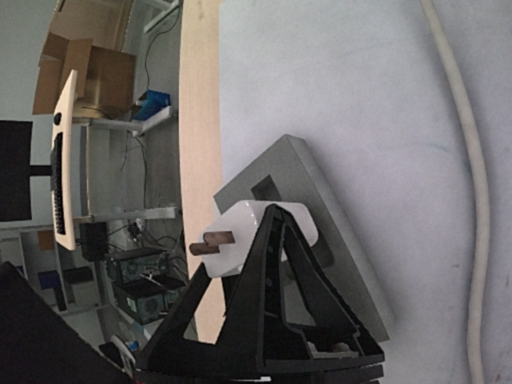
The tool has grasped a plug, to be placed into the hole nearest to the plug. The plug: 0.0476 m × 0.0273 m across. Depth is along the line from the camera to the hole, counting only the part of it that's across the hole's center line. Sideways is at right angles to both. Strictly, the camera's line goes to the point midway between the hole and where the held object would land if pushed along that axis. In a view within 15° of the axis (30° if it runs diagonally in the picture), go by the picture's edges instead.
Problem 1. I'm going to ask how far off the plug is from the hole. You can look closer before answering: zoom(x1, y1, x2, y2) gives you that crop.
zoom(150, 80, 400, 330)
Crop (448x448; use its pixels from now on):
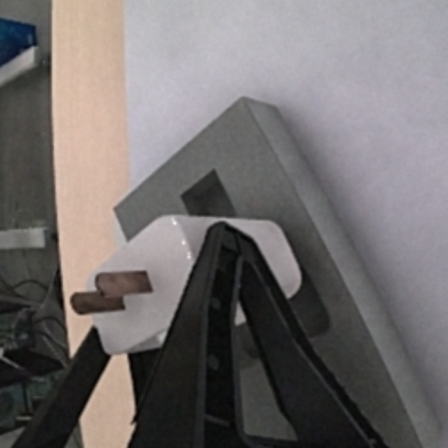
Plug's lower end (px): (242,280)
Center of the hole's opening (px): (264,320)
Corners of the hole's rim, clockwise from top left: (202,310), (299,256), (337,330), (232,374)
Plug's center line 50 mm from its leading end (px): (131,291)
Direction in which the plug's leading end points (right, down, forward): [0.69, 0.07, 0.72]
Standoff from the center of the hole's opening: 5.8 mm
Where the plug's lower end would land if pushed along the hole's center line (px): (251,278)
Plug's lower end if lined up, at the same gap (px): (256,324)

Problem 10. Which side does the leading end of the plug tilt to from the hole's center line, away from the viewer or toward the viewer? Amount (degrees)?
Toward, 2°

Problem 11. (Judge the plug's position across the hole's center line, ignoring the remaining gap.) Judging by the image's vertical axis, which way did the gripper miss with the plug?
Up

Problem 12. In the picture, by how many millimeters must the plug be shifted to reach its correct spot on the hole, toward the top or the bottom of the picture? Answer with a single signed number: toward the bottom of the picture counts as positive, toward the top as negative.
+16.2 mm

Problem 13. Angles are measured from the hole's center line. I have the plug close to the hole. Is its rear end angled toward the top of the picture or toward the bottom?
Top

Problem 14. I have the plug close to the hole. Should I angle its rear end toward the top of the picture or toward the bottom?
Bottom

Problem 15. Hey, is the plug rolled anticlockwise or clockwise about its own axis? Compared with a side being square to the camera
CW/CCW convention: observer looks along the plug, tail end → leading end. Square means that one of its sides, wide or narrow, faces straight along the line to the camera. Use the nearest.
Anticlockwise
